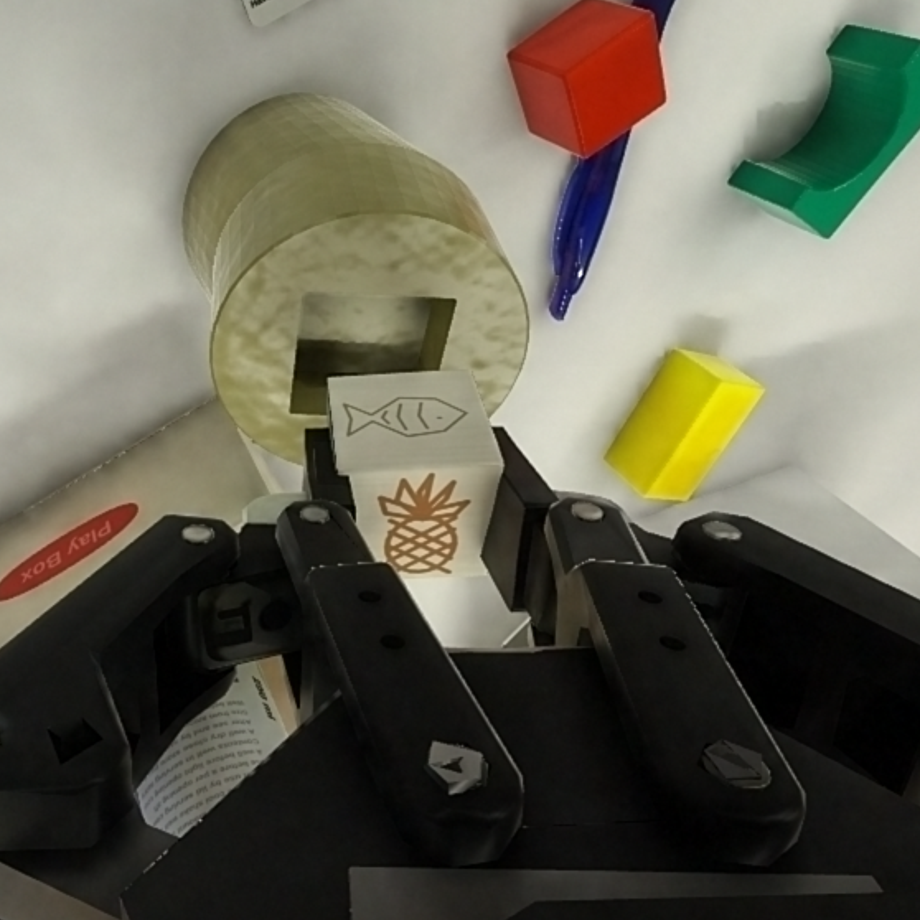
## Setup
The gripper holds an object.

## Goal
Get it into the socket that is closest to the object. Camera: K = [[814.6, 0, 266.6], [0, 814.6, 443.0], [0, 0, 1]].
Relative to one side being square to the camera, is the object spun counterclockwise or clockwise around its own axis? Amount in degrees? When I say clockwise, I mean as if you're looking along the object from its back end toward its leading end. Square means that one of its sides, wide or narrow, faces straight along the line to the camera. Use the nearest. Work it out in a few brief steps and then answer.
Across its leading end, its midline runs from x=327, y=432 to x=465, y=424
Square to the camera, that would run from x=328, y=443 to x=465, y=414
So it's rolled about 11° clockwise
Answer: Clockwise, 11°
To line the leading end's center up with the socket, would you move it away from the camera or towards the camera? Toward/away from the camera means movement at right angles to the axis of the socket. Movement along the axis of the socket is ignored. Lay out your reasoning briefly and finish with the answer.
Leading end at x=396, y=428, socket at x=368, y=359
Gap along the axis ≈ 22.7 mm
Pushed straight in, it lands at x=382, y=367
Its miss has a component of 11.4 px away from the camera
Scale that way ≈ 3.34 px/mm
Offset = 11.4 / 3.34 = 3.4 mm
Answer: Towards
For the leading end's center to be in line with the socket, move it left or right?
Left
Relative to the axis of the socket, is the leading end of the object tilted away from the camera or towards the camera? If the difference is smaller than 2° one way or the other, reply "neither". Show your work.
If it were straight, the object would be seen about 42° from end-on
It's seen about 39° from end-on
Its back end leans 42 - 39 = 3° towards the camera, so its leading end points away from the camera
Answer: Away
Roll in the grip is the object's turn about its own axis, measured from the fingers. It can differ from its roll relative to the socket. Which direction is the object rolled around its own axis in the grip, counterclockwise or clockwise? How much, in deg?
Counterclockwise, 5°
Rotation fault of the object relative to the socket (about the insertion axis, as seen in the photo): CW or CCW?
CCW
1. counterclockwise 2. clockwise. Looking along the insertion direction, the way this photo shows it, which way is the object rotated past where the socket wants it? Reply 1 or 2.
1
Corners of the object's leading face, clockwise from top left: x=325, y=375, x=471, y=367, x=460, y=476, x=328, y=484
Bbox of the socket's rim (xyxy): [288, 291, 457, 418]
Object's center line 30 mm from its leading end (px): x=416, y=524
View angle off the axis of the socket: 36°
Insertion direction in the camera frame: [-0.03, -0.66, 0.75]
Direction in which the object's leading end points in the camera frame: [-0.01, -0.62, 0.78]
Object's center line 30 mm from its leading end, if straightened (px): x=418, y=529
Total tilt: 3°
